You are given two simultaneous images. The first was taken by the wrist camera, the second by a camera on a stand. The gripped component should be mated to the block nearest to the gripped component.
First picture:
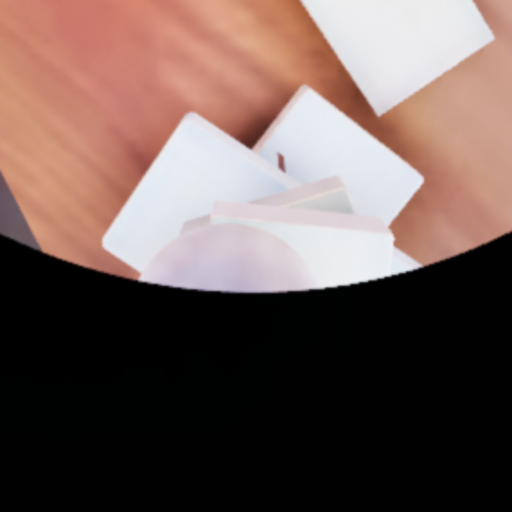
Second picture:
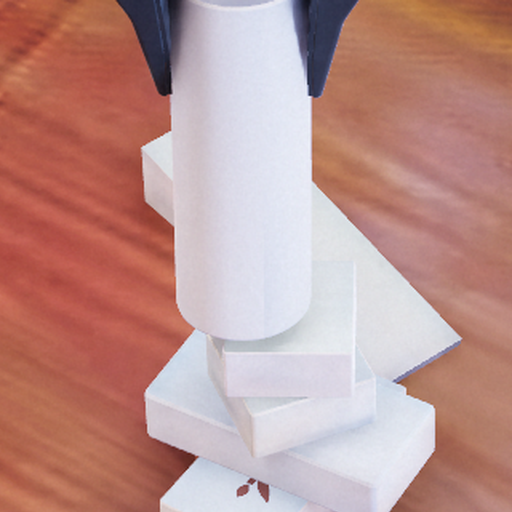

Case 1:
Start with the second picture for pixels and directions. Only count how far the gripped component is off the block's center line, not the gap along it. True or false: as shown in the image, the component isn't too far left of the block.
False
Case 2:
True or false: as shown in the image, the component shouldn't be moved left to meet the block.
True
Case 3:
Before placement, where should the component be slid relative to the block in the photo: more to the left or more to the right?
It should be slid more to the right.
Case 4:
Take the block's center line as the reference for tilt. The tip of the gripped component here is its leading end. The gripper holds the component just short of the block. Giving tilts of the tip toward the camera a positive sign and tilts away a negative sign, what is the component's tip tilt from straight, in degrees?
+5°
